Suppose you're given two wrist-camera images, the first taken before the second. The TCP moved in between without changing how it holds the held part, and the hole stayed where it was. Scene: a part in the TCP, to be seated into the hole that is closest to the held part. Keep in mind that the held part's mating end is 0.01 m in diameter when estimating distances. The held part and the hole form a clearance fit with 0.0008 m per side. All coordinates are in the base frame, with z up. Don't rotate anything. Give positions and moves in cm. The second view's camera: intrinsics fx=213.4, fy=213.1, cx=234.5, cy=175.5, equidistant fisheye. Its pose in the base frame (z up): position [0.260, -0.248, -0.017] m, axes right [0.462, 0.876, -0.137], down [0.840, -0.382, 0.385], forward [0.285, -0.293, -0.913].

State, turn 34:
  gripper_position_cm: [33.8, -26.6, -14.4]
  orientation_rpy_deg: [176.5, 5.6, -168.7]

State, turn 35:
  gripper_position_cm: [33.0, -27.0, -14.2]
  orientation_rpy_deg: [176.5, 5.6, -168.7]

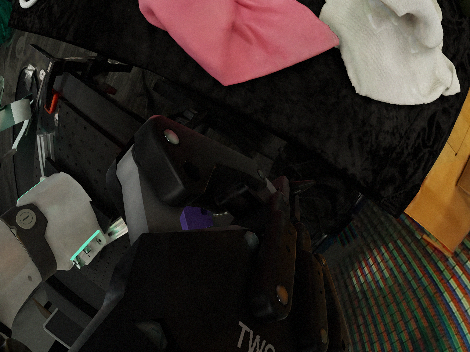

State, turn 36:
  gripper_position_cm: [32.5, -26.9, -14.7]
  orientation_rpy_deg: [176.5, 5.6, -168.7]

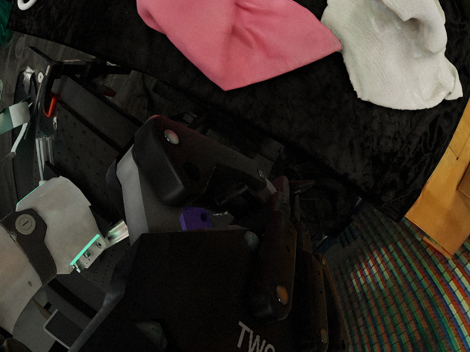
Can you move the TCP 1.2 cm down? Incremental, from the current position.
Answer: [0.0, 0.0, -1.2]
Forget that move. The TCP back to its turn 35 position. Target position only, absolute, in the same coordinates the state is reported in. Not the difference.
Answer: [33.0, -27.0, -14.2]
